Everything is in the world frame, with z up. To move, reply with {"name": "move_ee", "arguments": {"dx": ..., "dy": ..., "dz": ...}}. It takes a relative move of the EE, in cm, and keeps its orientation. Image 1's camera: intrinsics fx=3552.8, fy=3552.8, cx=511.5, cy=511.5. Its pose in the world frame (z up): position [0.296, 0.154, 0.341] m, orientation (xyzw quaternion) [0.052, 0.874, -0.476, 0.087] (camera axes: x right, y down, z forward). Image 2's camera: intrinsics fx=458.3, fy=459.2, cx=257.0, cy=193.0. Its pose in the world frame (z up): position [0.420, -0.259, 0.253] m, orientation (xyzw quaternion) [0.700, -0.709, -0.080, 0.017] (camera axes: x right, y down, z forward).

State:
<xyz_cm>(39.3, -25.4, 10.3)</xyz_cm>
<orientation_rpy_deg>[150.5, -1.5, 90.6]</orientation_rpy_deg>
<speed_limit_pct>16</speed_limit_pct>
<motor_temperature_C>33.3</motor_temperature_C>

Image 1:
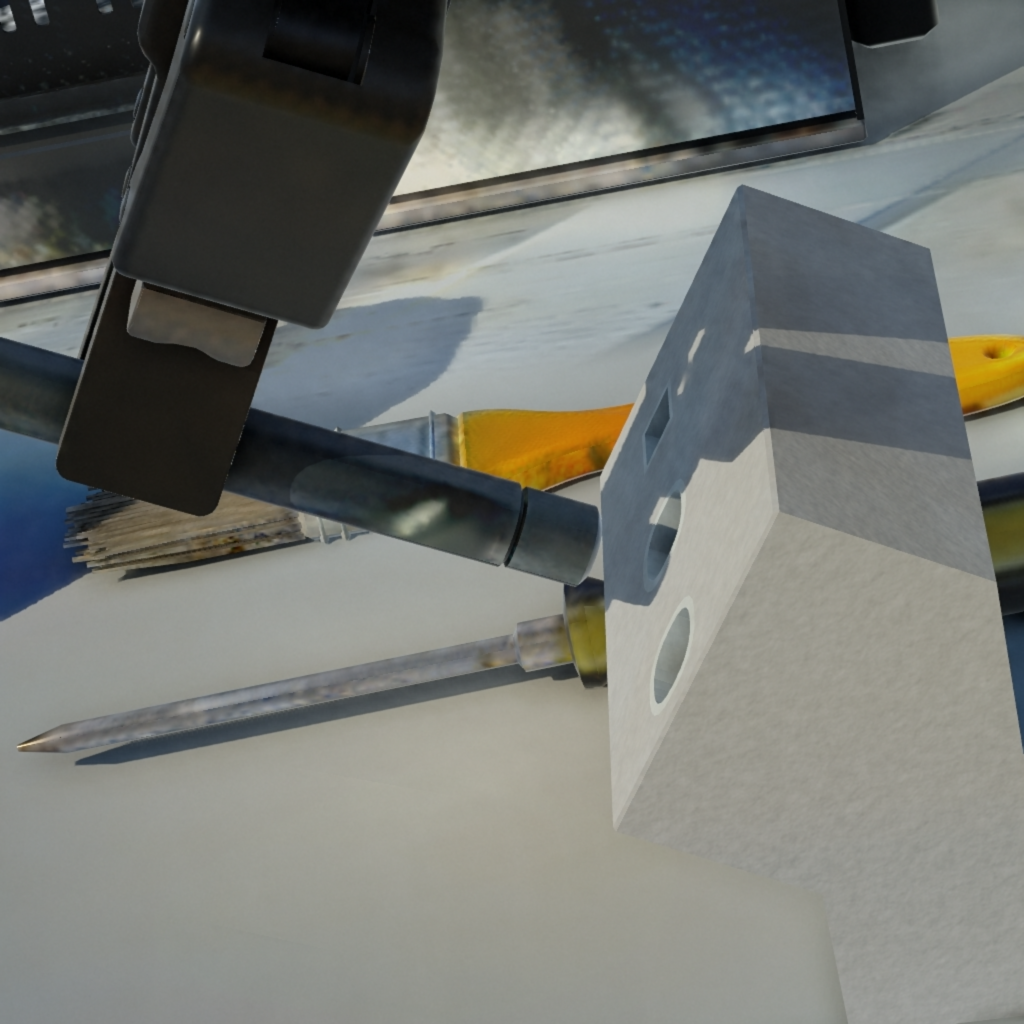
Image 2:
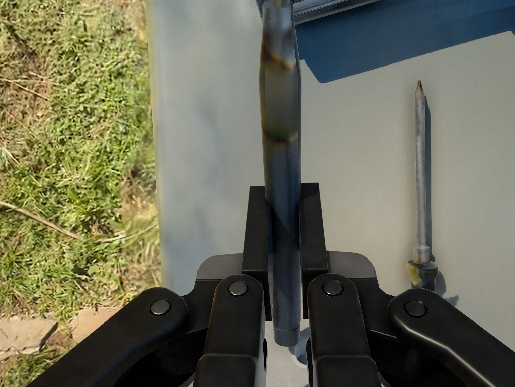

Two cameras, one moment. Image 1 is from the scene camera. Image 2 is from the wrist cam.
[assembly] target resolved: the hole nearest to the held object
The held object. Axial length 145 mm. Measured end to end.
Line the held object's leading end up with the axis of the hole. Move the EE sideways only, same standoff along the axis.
{"name": "move_ee", "arguments": {"dx": 0.0, "dy": -1.0, "dz": 0.0}}
